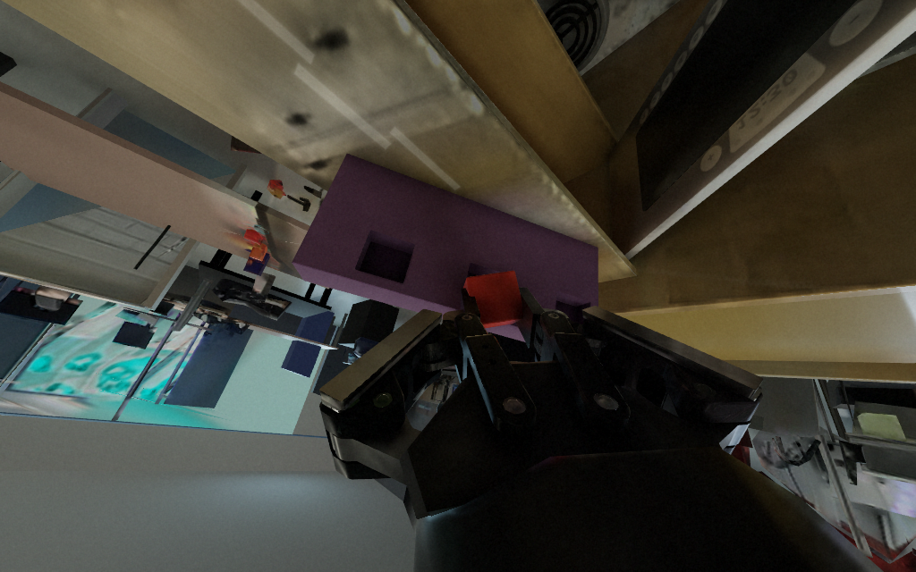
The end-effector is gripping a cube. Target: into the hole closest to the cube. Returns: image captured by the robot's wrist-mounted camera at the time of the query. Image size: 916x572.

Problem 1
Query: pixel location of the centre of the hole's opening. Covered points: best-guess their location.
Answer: [486, 287]

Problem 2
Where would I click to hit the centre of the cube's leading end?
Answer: [487, 306]

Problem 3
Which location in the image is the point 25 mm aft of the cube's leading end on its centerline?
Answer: [494, 298]

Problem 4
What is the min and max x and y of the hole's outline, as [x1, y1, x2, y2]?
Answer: [462, 262, 509, 313]

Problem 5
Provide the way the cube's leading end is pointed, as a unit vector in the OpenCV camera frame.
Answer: [-0.06, 0.26, 0.96]

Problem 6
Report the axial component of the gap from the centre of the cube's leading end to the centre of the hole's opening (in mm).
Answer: 6.6 mm

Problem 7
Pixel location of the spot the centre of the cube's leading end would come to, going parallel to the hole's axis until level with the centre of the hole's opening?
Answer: [483, 308]

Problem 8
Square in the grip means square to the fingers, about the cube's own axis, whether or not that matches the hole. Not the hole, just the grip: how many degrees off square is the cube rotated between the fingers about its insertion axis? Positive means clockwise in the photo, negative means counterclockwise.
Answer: -8°

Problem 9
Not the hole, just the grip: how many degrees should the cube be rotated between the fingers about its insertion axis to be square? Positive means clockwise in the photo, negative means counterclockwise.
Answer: 8°

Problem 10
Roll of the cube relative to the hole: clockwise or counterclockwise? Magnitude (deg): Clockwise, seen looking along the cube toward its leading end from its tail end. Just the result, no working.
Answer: counterclockwise, 22 degrees

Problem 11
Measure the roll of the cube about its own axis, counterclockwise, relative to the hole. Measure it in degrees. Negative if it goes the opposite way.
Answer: +22

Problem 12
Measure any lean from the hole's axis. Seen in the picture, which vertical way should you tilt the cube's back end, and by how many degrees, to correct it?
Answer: Up, 5°

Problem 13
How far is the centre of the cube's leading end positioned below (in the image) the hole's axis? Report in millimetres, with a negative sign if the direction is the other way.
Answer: +16.2

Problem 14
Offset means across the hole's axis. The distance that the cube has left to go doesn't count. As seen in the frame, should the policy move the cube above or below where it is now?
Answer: Above

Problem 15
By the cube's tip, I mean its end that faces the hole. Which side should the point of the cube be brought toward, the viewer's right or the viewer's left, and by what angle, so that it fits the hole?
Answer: The viewer's left, 13°

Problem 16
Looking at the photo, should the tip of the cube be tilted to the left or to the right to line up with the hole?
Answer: To the left.
